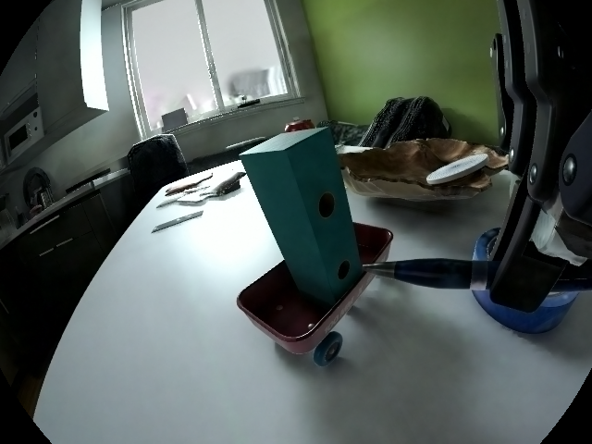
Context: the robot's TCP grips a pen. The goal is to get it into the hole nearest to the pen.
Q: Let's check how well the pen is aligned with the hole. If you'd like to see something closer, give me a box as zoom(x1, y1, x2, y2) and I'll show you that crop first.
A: zoom(290, 190, 420, 320)
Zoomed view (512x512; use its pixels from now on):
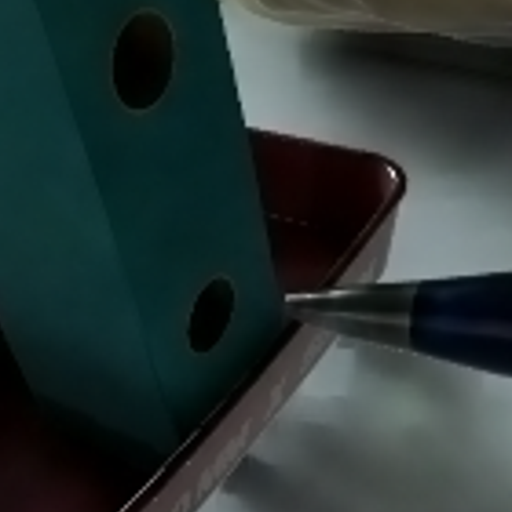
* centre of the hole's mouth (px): (211, 315)
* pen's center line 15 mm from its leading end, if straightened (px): (413, 344)
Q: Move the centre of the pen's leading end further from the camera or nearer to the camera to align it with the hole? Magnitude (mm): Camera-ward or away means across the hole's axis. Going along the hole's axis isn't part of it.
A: 3.7 mm further
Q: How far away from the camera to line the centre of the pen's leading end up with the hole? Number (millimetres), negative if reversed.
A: +3.7
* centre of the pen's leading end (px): (288, 305)
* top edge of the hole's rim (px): (225, 277)
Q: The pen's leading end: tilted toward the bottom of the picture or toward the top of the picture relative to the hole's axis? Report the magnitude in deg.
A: 11 degrees down
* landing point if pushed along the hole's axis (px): (208, 279)
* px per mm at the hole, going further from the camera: 4.1
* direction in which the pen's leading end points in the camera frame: [-0.76, 0.01, 0.66]
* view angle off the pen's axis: 67 degrees
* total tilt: 11 degrees
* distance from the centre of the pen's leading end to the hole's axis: 5.3 mm
